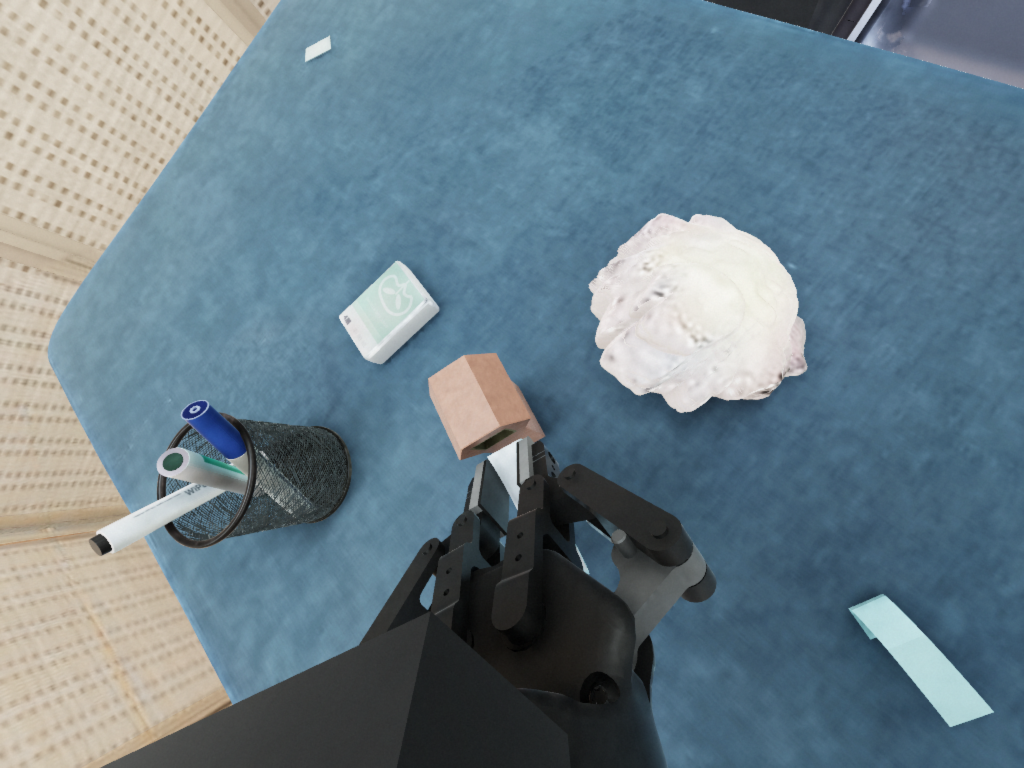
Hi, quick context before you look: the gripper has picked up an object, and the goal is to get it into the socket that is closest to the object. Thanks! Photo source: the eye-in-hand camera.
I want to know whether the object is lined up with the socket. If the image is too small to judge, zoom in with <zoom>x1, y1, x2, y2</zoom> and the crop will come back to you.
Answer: <zoom>460, 390, 560, 490</zoom>
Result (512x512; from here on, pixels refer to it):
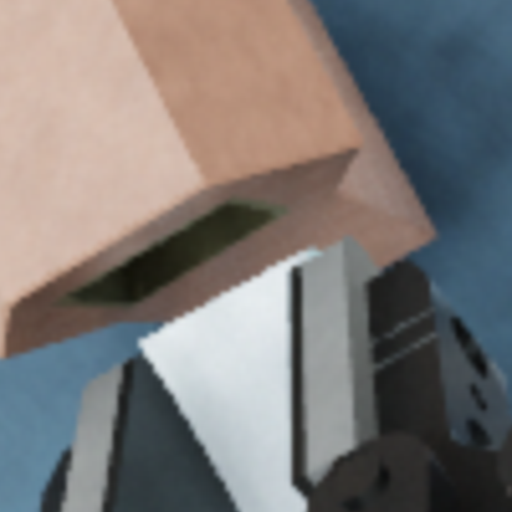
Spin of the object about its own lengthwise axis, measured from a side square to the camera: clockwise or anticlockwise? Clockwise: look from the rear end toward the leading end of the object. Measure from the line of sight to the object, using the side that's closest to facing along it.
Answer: Anticlockwise
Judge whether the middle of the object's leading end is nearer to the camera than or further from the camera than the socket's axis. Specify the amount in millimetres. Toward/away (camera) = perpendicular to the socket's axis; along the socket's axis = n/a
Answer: Unclear from this view: somewhere between 4.0 mm nearer and 8.0 mm further. I'd look again from closer, or from another side.
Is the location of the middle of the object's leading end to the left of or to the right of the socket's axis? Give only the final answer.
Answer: Right
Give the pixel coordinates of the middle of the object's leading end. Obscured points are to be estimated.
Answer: [236, 287]
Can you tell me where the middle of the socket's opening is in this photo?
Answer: [178, 255]
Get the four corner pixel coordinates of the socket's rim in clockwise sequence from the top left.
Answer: [62, 299], [225, 202], [285, 214], [135, 303]
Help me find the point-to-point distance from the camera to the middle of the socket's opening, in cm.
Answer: 21.9 cm
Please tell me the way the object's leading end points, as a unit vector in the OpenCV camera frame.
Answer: [-0.44, -0.85, 0.29]
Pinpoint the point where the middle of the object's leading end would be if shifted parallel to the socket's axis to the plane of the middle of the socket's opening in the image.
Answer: [209, 235]
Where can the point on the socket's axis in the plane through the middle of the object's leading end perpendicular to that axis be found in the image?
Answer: [204, 307]
